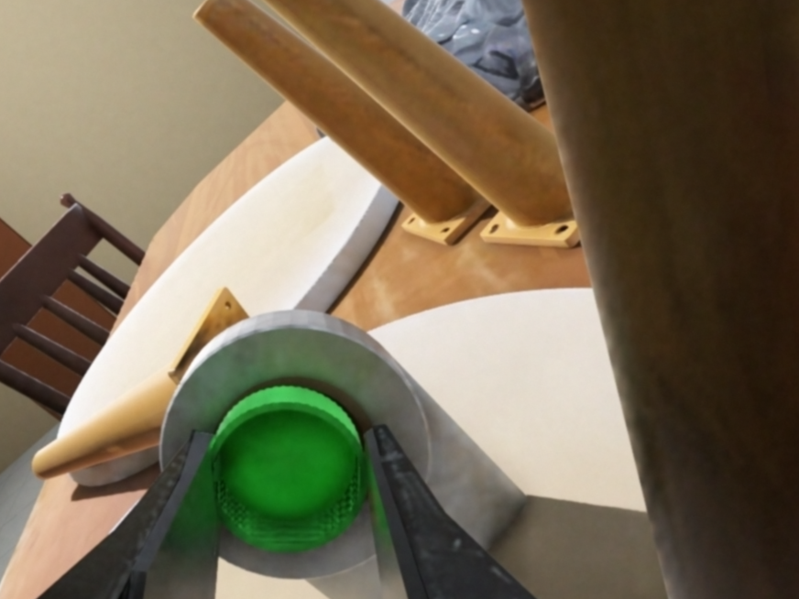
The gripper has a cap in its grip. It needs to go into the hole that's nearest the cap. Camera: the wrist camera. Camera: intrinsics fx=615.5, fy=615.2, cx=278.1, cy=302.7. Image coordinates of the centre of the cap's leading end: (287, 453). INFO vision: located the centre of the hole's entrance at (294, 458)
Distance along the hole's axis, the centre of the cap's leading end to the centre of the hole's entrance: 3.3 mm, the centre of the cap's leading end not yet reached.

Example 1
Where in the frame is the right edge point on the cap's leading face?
(360, 454)
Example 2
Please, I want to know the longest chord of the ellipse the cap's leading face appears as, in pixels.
147 px
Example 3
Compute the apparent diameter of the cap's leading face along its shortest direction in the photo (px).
136 px
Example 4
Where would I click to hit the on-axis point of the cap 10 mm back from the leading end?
(286, 475)
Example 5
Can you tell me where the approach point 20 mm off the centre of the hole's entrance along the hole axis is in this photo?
(294, 501)
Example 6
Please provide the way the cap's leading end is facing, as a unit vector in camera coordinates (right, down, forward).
[0.02, -0.20, 0.98]
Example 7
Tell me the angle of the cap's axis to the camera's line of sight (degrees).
25°
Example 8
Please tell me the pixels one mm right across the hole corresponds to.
4.4
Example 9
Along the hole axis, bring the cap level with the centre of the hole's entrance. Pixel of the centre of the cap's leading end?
(287, 447)
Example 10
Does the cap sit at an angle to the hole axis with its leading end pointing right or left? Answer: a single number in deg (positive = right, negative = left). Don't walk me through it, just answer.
0
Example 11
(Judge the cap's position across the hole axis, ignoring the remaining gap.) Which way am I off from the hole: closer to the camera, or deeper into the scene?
Closer to the camera.
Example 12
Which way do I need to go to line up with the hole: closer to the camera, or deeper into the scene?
Deeper into the scene.
